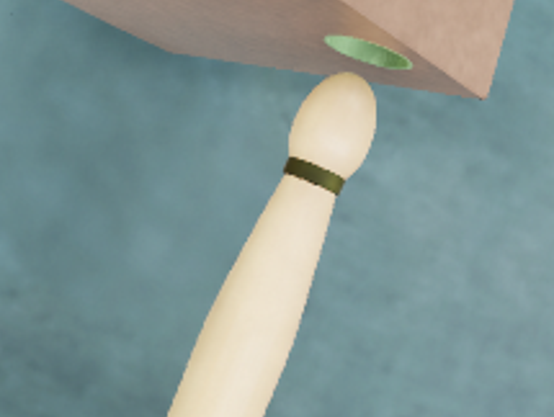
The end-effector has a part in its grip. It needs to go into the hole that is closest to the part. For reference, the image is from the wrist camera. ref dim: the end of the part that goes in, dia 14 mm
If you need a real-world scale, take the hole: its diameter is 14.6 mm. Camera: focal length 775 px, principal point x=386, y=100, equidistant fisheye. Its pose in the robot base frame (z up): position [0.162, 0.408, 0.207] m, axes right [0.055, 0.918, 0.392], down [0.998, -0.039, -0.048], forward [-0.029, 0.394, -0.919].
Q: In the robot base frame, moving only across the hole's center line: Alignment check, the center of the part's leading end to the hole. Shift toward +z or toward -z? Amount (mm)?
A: +z, 5 mm
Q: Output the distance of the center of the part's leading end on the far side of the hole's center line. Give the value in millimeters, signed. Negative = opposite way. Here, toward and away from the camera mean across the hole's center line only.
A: 5
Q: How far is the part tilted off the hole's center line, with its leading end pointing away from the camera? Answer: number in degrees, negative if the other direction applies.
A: 2
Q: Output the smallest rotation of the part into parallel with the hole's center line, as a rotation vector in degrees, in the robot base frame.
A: [0, 0, 5]
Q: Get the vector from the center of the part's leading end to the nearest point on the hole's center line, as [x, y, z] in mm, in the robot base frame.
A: [-0.4, -0.9, 5.3]
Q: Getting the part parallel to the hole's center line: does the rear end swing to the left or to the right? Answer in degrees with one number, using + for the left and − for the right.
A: -5
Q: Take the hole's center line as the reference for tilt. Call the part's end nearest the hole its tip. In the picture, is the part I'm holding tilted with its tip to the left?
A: No
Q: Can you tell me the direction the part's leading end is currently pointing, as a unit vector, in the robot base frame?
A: [-0.89, 0.46, 0.00]
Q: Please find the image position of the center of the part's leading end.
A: x=356, y=76
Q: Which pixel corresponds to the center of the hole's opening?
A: x=368, y=52
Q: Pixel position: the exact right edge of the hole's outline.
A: x=408, y=66
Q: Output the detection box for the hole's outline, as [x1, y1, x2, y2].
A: [327, 36, 409, 68]
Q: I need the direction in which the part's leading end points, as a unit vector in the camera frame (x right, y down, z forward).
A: [0.37, -0.90, 0.21]
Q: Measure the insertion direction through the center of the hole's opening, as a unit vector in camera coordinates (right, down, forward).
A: [0.29, -0.94, 0.17]
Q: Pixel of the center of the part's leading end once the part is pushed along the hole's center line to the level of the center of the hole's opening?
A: x=362, y=58
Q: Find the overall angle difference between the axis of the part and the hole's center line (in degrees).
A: 5°
